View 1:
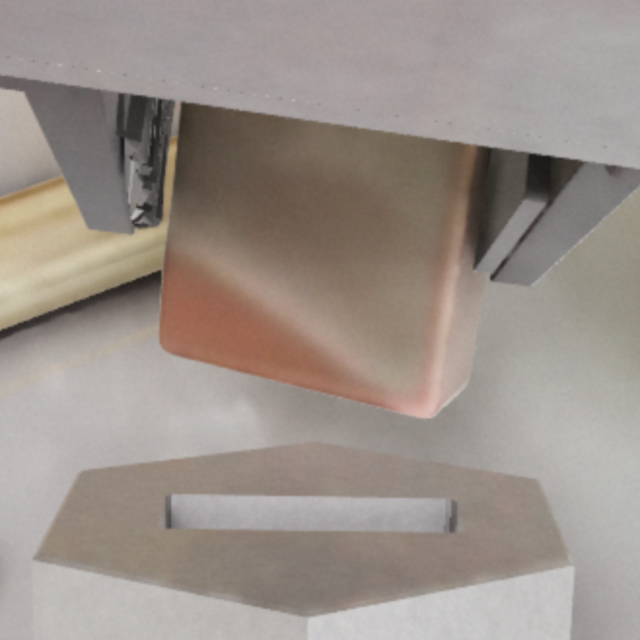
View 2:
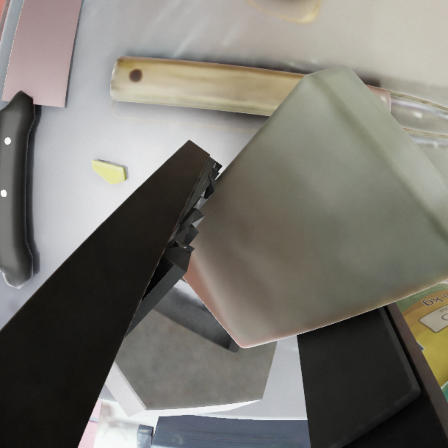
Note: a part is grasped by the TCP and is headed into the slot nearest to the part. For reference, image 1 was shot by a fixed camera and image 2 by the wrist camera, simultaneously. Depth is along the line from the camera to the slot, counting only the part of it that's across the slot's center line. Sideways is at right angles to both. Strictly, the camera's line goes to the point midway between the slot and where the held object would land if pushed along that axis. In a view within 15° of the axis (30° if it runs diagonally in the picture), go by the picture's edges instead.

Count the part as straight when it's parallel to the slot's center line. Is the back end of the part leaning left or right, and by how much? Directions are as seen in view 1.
Right, 5.1°

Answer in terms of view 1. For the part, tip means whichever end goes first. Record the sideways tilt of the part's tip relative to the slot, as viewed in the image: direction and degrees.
Left, 5.1°

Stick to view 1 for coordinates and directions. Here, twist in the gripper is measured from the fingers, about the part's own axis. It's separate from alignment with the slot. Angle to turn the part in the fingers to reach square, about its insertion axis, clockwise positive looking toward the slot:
-23.1°

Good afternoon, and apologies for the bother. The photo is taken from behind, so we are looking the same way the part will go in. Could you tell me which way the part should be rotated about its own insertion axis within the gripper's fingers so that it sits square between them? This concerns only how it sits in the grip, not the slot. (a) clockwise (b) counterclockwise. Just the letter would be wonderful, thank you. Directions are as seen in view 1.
b

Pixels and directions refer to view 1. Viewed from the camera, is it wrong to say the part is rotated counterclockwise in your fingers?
Yes

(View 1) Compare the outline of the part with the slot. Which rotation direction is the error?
Clockwise

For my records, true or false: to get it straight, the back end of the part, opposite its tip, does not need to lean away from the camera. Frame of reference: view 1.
False
